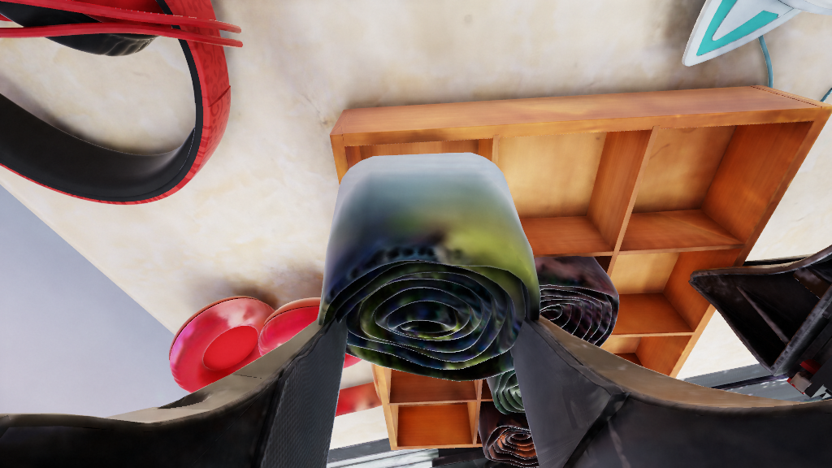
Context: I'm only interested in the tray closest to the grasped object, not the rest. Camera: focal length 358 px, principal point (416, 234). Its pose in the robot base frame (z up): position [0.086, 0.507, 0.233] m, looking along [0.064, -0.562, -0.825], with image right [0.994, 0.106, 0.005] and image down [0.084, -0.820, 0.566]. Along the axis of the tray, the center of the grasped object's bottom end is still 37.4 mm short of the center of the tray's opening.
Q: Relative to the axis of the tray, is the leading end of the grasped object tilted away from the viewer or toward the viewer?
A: toward
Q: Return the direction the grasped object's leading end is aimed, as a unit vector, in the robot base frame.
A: [-0.01, 0.16, -0.99]
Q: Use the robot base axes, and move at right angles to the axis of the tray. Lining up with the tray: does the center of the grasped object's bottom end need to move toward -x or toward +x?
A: +x
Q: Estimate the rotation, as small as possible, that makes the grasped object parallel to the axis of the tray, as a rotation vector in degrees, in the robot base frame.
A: [-9, -1, 0]
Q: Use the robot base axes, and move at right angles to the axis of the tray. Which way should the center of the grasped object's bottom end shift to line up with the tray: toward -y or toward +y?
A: -y
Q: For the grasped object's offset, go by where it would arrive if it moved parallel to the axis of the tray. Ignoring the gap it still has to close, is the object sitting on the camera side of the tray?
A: Yes
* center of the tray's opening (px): (422, 207)
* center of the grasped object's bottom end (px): (423, 222)
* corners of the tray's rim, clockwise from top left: (344, 146), (493, 137), (485, 257), (364, 263)
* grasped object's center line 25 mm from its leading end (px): (424, 259)
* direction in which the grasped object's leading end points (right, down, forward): [0.00, -0.69, 0.72]
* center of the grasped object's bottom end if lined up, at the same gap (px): (423, 243)
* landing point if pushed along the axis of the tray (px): (421, 187)
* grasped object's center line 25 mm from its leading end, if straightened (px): (424, 252)
